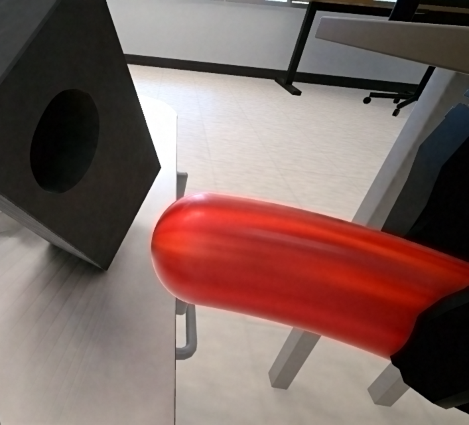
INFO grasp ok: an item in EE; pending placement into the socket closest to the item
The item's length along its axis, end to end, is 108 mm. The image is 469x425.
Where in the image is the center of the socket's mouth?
(69, 143)
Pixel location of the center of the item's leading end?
(154, 227)
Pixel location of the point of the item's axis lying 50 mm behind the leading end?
(369, 310)
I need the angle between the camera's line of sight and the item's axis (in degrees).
87°
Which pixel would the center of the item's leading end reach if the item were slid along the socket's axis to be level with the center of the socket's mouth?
(60, 189)
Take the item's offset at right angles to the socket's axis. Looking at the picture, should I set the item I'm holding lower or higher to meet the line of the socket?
higher
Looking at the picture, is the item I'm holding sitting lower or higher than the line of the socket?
lower
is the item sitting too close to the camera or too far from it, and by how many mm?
too far from the camera, 3 mm
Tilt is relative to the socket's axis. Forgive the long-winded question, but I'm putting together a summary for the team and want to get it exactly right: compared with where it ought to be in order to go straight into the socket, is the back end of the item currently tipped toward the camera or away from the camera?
Away
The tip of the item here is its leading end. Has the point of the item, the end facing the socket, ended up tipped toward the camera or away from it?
Toward the camera
